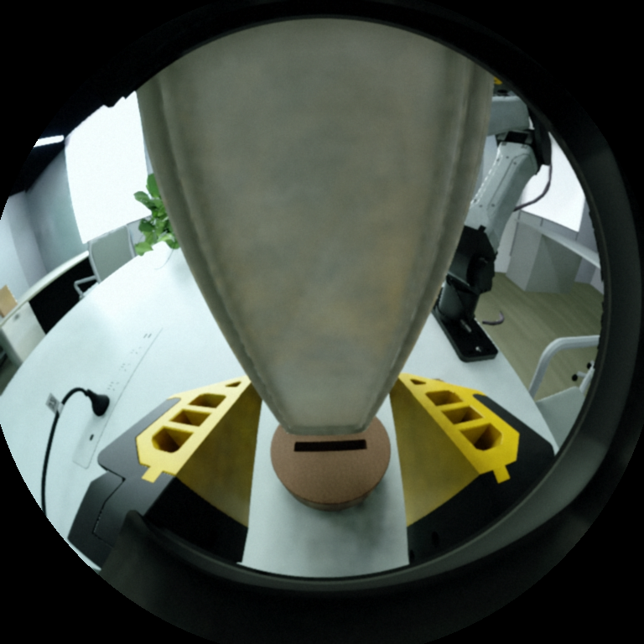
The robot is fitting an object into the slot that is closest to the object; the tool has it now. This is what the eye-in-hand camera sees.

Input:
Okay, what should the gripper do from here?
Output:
Swing the object's upper end 14° farther from the camera, pivoting on its bottom. Shift the object 2.5 mm right and 3.9 mm closer to the camera. Then slide it straight in.
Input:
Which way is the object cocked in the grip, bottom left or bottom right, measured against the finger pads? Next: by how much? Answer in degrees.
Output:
0°
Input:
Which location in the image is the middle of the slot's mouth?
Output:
[330, 446]
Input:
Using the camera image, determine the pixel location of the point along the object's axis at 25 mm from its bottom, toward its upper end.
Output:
[326, 421]
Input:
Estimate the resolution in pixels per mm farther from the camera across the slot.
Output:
1.1
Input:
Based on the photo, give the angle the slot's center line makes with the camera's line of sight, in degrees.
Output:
23
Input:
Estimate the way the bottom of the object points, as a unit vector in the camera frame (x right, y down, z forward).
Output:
[0.02, 0.64, 0.76]
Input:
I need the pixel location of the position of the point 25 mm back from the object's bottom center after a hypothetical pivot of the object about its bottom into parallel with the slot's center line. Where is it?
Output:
[325, 412]
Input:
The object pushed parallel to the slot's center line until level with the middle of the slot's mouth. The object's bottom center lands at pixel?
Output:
[327, 441]
